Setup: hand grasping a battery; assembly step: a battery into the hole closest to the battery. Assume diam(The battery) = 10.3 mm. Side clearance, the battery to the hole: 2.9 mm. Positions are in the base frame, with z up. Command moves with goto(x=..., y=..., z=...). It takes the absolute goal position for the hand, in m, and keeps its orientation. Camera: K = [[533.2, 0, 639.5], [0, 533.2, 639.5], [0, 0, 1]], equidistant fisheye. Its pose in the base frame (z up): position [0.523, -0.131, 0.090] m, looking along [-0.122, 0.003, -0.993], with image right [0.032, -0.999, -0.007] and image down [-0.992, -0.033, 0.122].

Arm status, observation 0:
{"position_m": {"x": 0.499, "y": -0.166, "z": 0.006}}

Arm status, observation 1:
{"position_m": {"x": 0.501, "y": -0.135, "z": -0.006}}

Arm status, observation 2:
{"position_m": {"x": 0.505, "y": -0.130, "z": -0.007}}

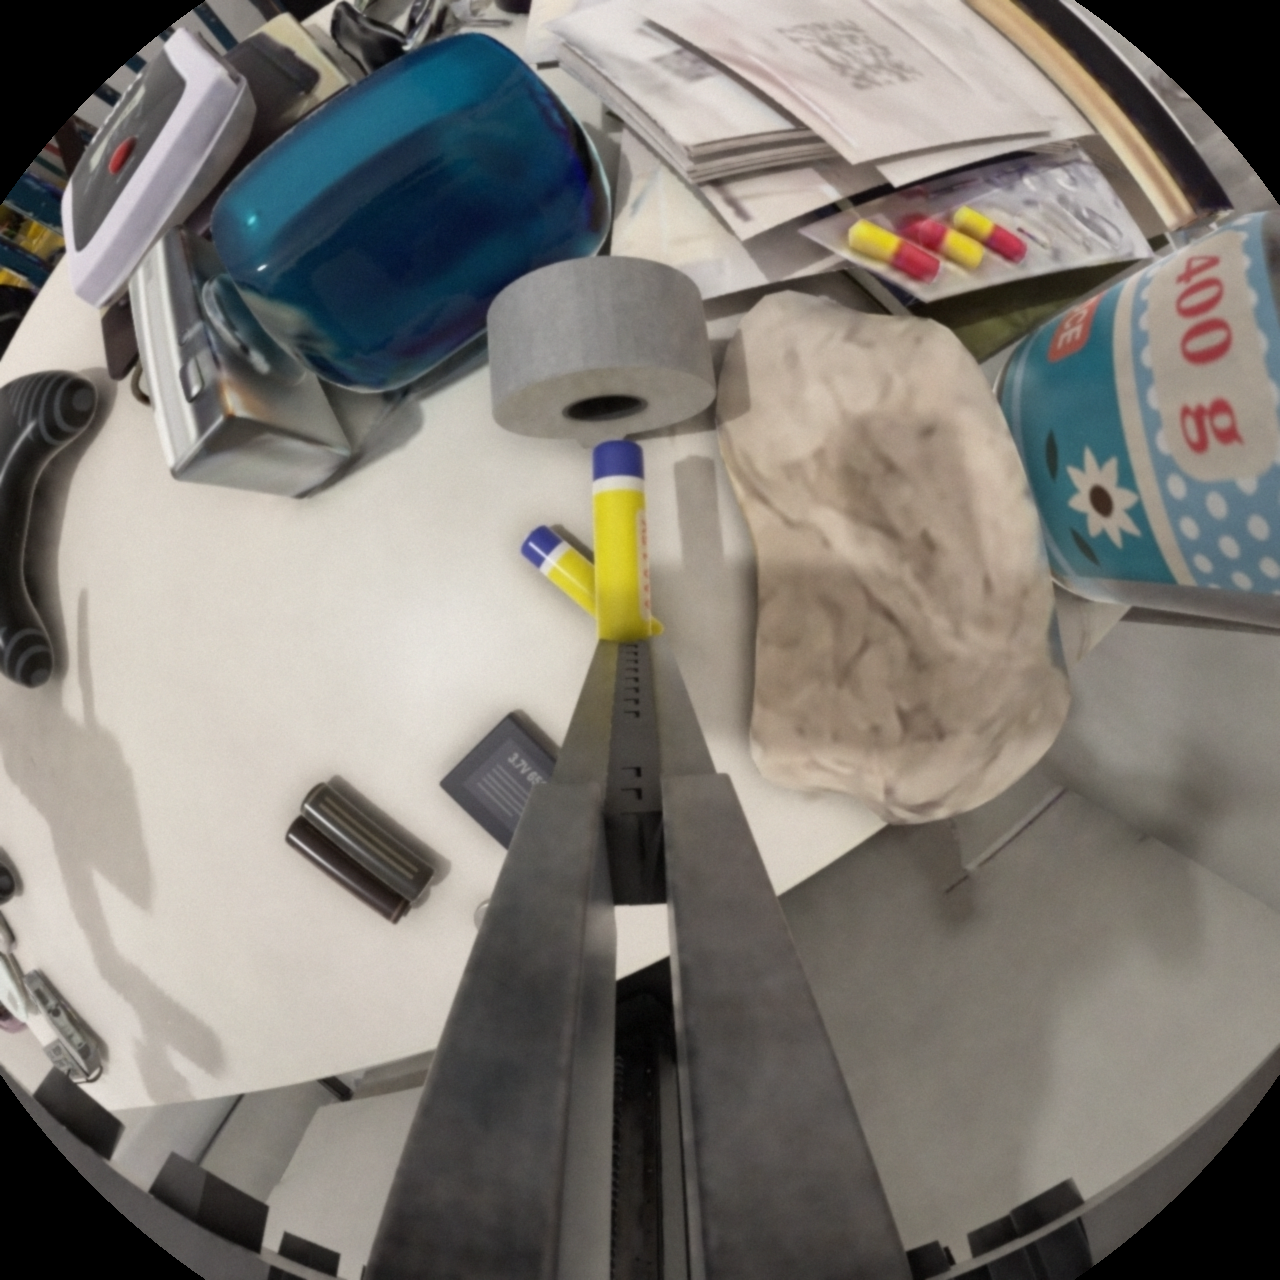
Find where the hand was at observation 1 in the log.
{"x": 0.501, "y": -0.135, "z": -0.006}
